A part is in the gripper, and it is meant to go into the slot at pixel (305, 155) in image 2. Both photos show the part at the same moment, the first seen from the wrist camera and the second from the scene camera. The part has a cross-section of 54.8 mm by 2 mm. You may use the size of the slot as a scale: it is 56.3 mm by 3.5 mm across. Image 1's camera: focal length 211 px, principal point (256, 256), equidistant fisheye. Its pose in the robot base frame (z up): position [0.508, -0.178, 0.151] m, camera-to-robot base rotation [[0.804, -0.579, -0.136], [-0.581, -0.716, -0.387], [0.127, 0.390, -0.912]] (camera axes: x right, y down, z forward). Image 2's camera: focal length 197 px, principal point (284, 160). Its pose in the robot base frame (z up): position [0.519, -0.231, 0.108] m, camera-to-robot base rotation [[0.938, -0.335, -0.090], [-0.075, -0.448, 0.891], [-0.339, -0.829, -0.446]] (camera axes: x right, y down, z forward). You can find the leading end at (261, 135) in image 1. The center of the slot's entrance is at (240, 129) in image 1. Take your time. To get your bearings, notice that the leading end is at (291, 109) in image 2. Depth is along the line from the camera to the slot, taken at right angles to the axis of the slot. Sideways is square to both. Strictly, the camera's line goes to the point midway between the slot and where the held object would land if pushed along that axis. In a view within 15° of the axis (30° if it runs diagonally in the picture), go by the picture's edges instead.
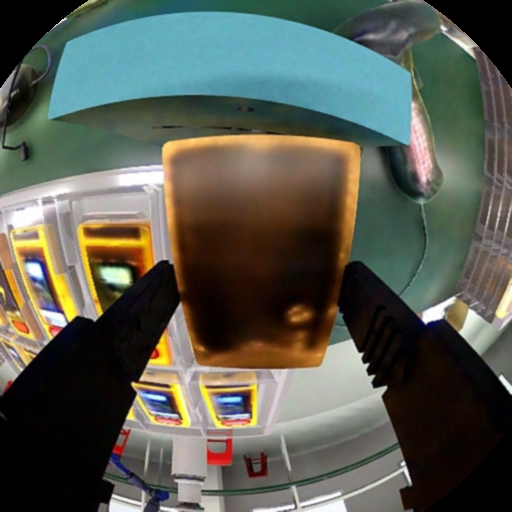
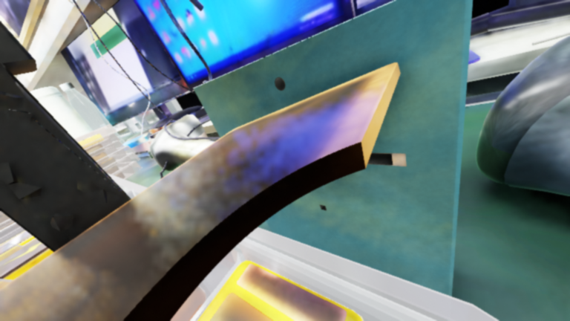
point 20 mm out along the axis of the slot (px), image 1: (234, 184)
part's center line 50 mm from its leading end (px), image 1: (260, 299)
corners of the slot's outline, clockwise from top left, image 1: (159, 126), (318, 141), (314, 142), (162, 128)
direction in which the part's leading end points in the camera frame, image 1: [0.00, -0.92, -0.39]
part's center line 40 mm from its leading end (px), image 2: (163, 214)
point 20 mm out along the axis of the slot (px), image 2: (270, 192)
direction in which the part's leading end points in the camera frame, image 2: [0.49, -0.56, 0.67]
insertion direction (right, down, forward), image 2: [0.57, -0.56, 0.60]
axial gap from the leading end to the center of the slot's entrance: 5 mm
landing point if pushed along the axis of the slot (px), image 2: (300, 102)
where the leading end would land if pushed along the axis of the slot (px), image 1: (263, 118)

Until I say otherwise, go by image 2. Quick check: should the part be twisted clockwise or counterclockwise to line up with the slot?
clockwise

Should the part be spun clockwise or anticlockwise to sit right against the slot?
clockwise

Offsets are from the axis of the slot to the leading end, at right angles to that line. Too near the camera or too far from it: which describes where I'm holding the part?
Too near the camera.

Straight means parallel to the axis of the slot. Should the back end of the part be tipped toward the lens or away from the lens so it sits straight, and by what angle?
Away from the lens, 5°

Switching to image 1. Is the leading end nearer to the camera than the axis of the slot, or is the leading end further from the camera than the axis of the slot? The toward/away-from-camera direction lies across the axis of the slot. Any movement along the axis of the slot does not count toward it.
nearer

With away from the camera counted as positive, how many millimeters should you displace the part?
19 mm
